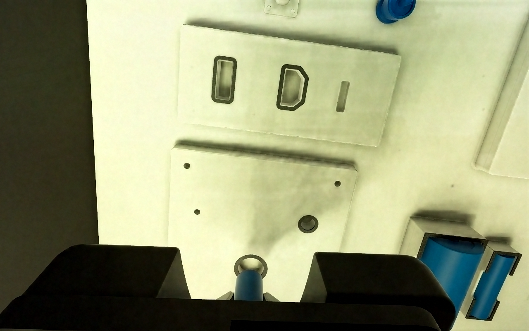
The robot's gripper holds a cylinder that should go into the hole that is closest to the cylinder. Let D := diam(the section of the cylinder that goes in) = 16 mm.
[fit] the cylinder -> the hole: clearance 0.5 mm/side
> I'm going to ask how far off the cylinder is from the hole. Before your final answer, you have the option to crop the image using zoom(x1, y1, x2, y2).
zoom(210, 210, 310, 310)
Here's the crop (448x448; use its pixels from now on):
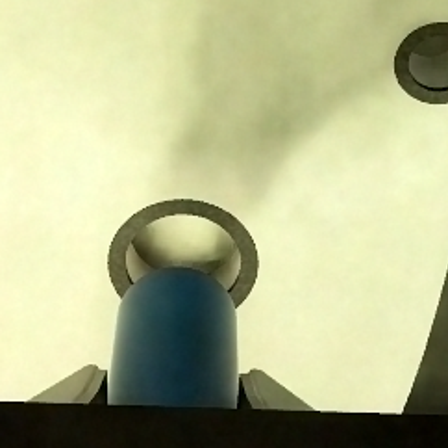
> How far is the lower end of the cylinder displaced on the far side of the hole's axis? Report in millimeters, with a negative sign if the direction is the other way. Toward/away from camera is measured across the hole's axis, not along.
-5.5
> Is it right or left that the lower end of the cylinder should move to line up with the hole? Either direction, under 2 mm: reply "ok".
ok
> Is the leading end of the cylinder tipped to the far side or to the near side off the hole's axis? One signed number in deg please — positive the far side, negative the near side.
8
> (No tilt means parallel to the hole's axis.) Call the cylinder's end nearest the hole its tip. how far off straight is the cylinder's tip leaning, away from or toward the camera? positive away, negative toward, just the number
+8°
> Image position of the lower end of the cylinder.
(176, 319)
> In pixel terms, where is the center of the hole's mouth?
(183, 264)
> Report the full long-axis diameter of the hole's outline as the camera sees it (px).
115 px
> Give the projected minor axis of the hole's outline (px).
97 px
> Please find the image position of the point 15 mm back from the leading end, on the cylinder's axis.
(173, 389)
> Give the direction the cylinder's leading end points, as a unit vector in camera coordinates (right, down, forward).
[-0.02, -0.18, 0.98]
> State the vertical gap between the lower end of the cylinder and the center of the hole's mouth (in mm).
18.7 mm
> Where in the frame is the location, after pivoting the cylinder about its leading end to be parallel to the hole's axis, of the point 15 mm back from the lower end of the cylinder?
(171, 404)
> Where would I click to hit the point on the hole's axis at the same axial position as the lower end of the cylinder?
(177, 354)
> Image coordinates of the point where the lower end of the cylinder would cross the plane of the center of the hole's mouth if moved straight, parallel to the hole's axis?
(182, 232)
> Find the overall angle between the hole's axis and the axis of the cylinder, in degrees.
8°
